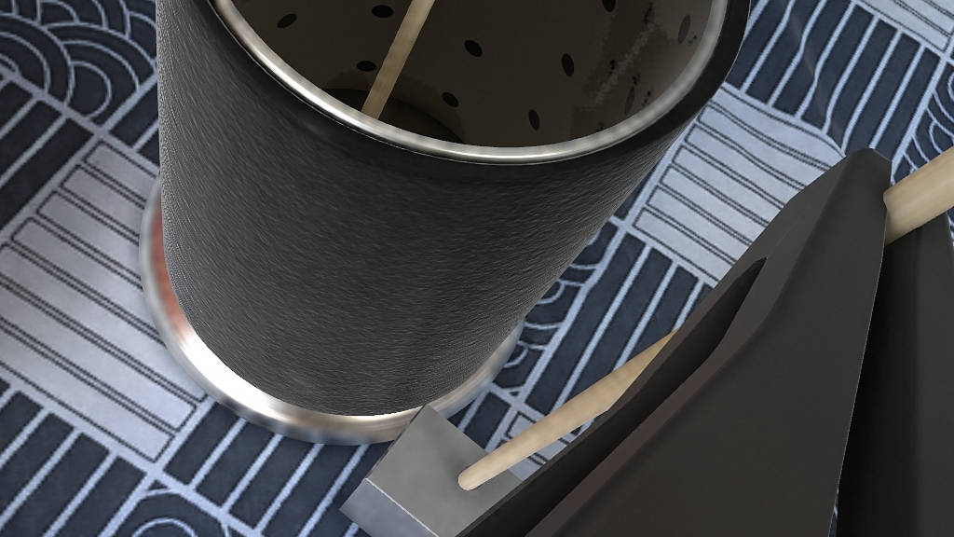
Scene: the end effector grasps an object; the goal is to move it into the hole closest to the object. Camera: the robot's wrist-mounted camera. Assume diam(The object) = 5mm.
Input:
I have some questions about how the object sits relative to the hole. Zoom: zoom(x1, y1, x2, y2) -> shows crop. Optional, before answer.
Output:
zoom(420, 437, 520, 537)
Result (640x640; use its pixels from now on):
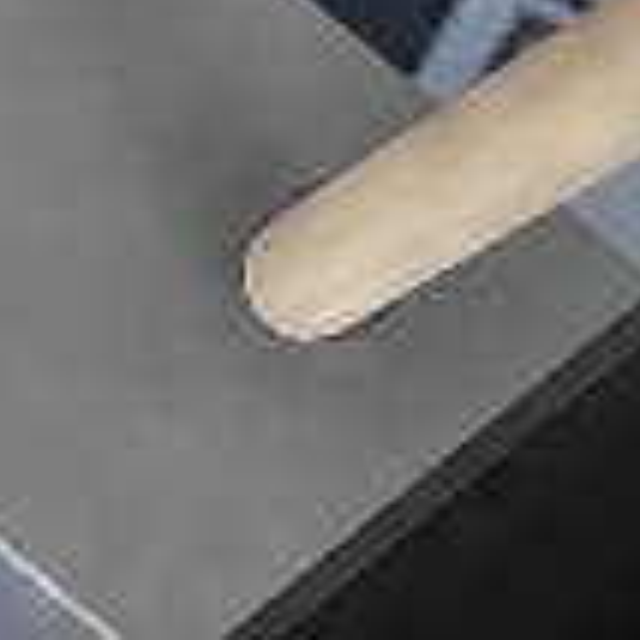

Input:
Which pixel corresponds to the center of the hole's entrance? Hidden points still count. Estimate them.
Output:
x=329, y=261

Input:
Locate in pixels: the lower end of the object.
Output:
x=302, y=278

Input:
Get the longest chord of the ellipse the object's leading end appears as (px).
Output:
129 px

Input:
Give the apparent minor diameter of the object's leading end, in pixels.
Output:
121 px

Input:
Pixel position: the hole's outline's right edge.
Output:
x=408, y=264

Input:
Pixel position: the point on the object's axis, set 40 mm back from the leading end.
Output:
x=581, y=103

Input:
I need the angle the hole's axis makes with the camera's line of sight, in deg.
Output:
17°

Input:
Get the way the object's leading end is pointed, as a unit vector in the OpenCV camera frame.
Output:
[-0.24, 0.33, 0.91]

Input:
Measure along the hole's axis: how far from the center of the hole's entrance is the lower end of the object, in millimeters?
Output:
2.4 mm

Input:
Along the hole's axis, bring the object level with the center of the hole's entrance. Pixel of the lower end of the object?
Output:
x=287, y=289

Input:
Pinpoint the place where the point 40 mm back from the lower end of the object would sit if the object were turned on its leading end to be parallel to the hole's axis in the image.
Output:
x=588, y=63

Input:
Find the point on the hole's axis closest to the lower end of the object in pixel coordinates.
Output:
x=344, y=249

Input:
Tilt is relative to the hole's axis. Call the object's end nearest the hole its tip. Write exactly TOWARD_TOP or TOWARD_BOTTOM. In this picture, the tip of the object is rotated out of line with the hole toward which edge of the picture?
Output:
TOWARD_TOP

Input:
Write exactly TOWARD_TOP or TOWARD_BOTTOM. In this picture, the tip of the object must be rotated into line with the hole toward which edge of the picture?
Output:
TOWARD_BOTTOM

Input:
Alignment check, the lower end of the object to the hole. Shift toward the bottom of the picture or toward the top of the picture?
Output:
Up

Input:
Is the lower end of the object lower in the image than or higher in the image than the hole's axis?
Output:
Lower

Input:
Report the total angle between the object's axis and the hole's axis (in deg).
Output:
2°
